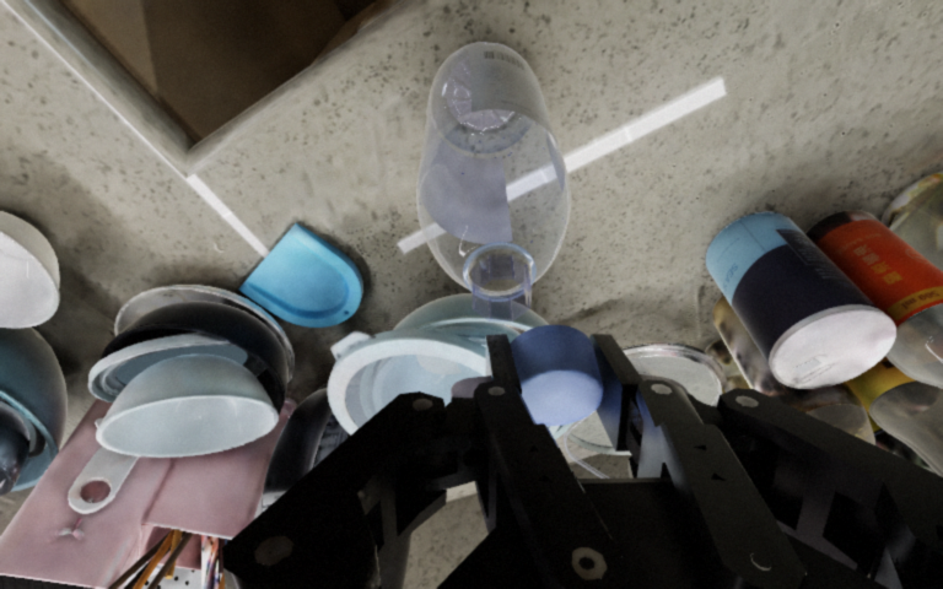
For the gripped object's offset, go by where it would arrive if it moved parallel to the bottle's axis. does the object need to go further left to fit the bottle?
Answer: yes
